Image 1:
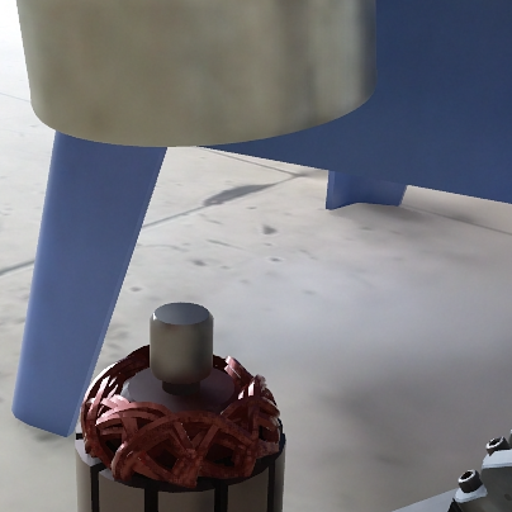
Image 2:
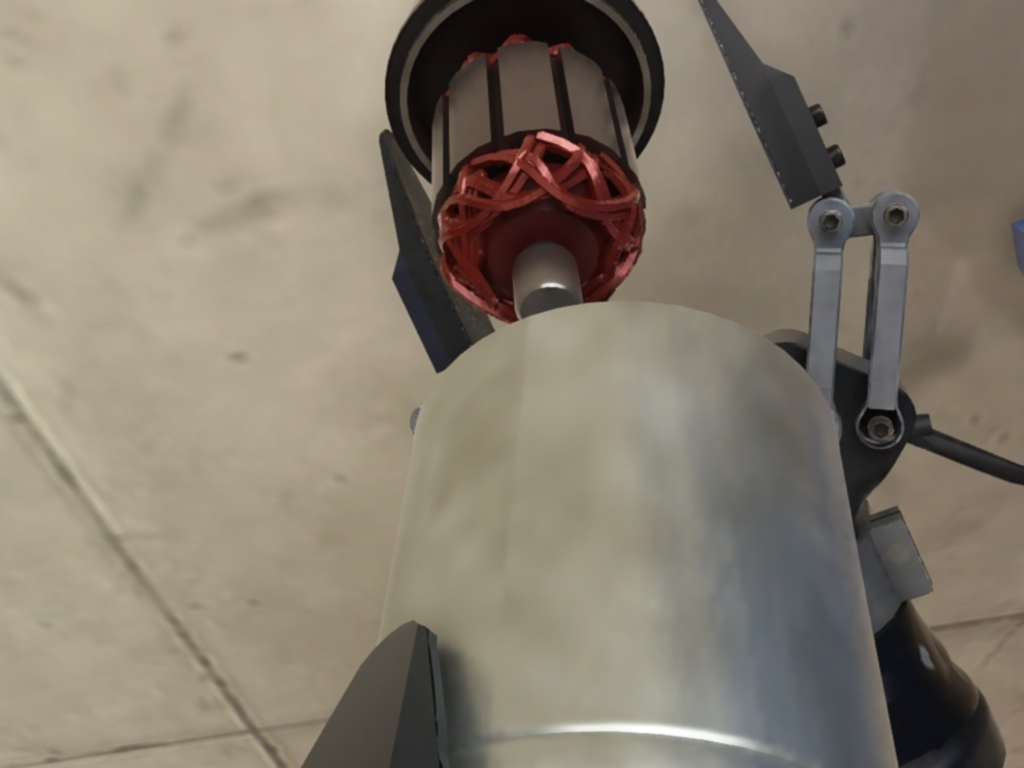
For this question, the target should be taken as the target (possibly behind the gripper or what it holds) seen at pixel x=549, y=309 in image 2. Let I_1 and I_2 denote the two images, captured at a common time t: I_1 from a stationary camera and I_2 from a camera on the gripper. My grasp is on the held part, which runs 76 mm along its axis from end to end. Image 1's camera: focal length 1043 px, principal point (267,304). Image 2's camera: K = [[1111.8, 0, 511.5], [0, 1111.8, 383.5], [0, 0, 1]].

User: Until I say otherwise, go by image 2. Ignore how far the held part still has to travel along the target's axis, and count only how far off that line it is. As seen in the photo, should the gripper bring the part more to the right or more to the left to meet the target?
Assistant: It should bring it more to the left.
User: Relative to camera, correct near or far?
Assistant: Far
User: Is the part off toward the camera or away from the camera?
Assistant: toward the camera
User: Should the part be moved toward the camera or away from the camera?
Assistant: away from the camera
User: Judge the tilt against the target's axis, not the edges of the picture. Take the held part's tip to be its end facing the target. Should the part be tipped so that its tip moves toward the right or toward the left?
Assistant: Its tip should move toward the left.
